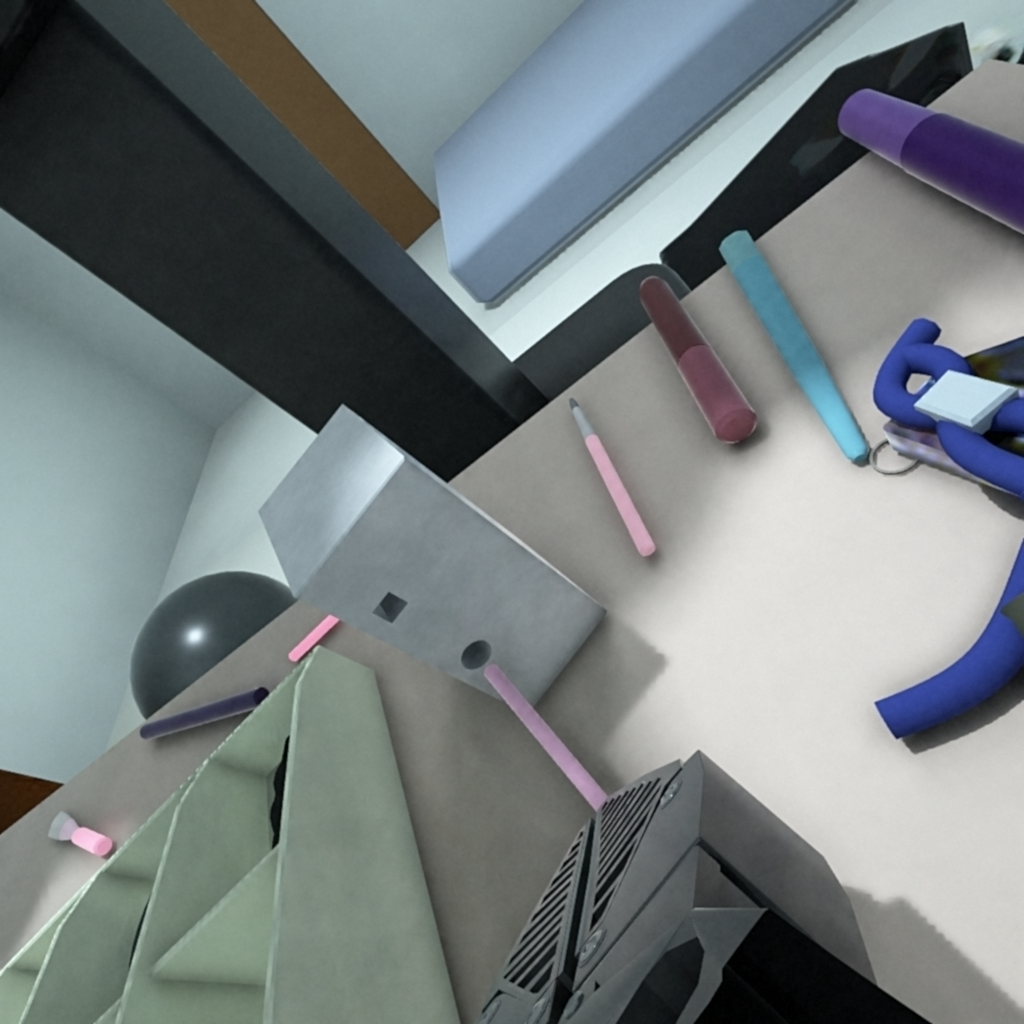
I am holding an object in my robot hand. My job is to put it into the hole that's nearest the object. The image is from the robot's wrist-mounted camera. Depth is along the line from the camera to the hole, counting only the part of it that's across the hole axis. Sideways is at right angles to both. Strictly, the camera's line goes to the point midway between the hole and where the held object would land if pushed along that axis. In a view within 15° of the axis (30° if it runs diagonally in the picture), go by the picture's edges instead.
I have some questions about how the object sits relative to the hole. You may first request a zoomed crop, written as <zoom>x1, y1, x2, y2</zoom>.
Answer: <zoom>440, 620, 590, 770</zoom>
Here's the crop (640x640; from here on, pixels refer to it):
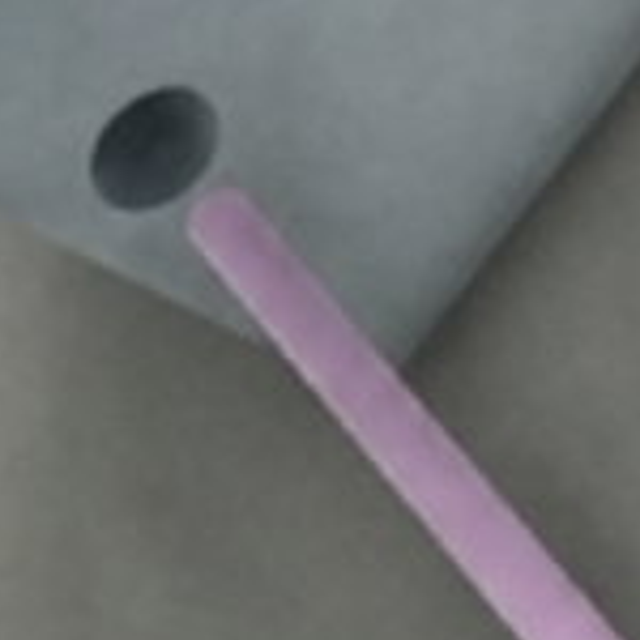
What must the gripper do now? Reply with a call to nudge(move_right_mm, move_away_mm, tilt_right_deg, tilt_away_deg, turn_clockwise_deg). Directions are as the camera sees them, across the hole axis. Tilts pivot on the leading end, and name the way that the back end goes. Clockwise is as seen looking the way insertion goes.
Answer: nudge(-0.4, -0.7, -1, -17, 0)
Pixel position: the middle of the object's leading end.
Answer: [207, 205]
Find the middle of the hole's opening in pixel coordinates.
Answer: [155, 149]
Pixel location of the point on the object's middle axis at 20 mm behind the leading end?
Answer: [387, 421]
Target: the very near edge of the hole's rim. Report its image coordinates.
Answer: [122, 107]
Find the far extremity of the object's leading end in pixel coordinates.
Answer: [216, 217]
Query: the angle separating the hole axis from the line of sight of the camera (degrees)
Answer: 43
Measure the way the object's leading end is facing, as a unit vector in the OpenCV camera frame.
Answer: [-0.60, -0.54, 0.59]
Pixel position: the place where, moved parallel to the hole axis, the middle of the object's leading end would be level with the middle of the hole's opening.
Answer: [164, 151]
